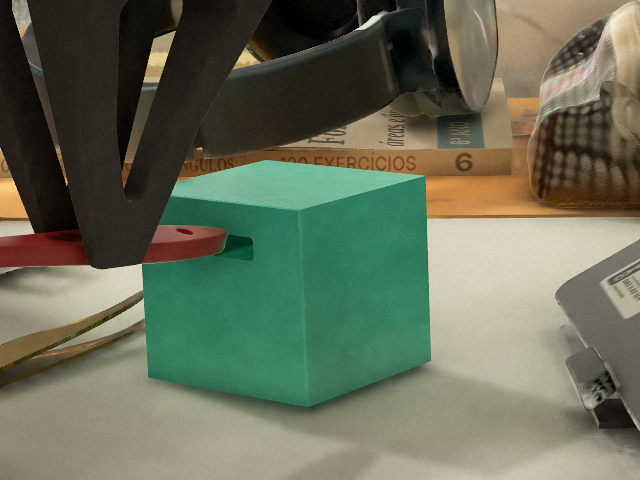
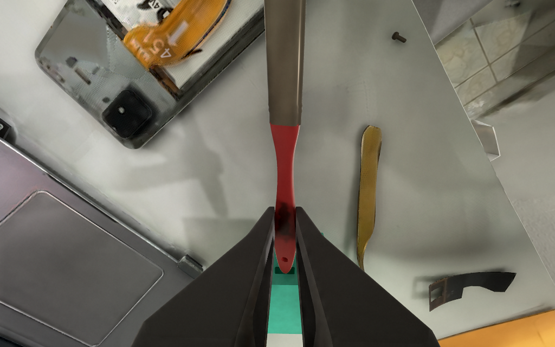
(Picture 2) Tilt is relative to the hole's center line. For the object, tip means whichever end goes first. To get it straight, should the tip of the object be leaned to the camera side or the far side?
Lean it 8.3° to the camera side.

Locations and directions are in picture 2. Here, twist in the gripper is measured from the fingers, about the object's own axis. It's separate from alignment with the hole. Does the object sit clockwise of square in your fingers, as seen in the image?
Yes

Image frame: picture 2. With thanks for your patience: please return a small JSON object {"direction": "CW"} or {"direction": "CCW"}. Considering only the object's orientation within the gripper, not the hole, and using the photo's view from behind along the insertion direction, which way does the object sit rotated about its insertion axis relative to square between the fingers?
{"direction": "CW"}

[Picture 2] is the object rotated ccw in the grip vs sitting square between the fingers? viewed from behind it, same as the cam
no

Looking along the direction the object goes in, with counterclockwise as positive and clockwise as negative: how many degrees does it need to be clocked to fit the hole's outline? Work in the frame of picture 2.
14.1°

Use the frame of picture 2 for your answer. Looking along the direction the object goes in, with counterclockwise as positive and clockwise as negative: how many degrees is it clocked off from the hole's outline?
-14.1°

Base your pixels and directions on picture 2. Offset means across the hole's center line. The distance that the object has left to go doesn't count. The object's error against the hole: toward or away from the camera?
Toward
